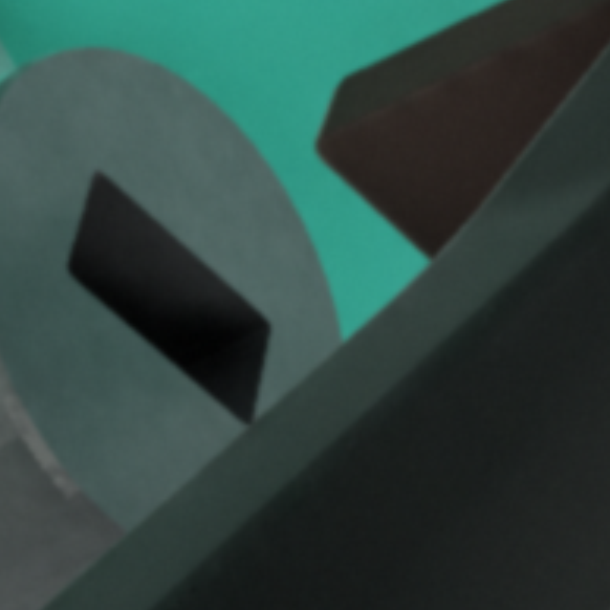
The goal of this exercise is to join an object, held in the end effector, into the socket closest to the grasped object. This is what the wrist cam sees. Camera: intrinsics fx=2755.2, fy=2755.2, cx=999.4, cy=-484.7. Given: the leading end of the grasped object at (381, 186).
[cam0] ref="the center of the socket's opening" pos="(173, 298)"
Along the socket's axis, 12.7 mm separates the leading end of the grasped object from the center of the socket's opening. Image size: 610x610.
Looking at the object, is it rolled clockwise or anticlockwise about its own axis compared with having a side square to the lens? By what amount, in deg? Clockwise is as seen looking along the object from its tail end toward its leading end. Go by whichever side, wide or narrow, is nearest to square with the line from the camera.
35° anticlockwise
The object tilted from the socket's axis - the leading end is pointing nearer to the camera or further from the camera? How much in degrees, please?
8° further
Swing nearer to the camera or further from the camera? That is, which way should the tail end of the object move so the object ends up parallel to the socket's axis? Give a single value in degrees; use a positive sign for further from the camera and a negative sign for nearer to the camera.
+8
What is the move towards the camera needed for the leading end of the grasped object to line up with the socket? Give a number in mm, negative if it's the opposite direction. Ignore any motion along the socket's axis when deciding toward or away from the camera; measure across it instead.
0
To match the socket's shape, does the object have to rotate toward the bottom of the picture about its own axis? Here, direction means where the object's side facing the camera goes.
Yes
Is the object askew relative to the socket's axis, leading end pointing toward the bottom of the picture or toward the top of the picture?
Up
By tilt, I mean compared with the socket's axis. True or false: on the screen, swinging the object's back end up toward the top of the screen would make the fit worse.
False
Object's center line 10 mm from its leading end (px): (543, 111)
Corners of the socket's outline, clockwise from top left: (95, 166), (271, 323), (250, 429), (65, 271)
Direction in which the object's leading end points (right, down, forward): [-0.83, 0.43, 0.36]
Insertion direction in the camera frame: [-0.85, 0.48, 0.22]
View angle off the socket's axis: 56°
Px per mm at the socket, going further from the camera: 12.5
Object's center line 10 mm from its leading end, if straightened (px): (553, 96)
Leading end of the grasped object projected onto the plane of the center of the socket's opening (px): (169, 298)
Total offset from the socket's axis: 0 mm
